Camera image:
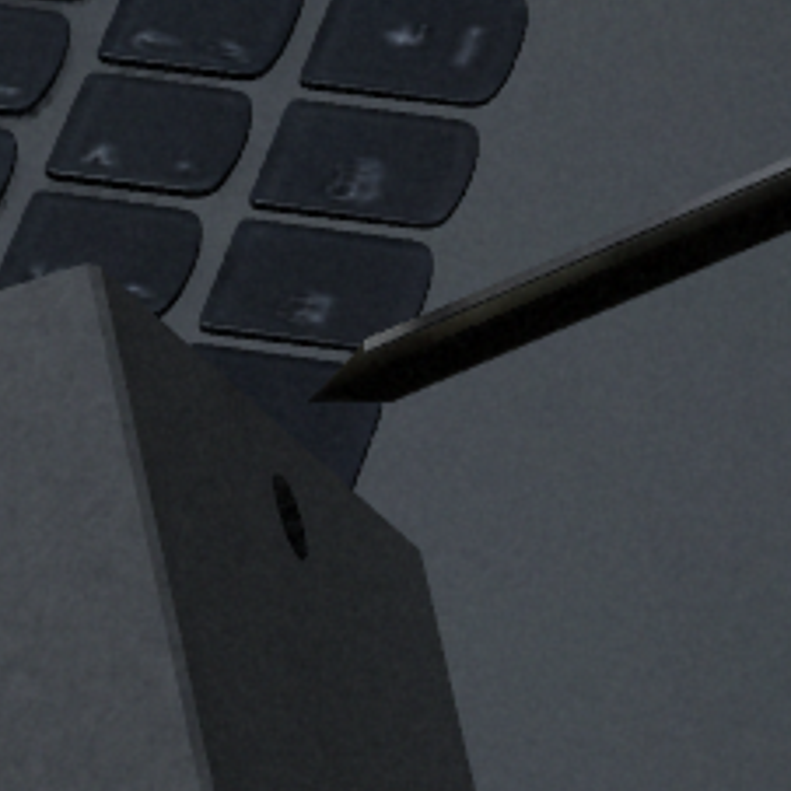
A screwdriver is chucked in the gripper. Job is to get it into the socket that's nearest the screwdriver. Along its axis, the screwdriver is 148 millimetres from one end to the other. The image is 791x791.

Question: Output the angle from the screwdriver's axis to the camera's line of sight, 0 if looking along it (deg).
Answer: 79°

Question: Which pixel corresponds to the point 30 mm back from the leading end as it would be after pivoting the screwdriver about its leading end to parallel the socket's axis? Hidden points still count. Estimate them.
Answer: (763, 264)

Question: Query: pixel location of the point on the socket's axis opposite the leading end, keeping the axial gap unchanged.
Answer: (350, 495)

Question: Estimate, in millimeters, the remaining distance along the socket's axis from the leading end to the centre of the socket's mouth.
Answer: 4.1 mm

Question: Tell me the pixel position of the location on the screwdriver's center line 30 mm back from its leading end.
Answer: (746, 214)

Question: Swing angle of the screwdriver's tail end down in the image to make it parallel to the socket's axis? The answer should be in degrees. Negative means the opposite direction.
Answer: 6

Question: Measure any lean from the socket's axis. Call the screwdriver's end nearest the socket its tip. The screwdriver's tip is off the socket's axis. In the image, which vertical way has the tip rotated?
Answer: Down

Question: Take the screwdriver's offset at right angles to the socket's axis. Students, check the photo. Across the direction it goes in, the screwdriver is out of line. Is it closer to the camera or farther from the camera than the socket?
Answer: Closer

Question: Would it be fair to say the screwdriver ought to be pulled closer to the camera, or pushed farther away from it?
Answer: pushed

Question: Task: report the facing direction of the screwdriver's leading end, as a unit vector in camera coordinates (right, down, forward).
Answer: [-0.90, 0.38, 0.22]

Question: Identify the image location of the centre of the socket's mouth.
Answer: (289, 514)

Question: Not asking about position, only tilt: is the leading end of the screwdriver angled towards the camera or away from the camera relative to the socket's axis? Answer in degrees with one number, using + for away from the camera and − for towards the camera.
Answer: -1

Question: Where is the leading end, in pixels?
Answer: (306, 402)

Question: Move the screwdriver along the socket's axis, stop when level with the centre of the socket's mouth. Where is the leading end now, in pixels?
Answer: (244, 421)
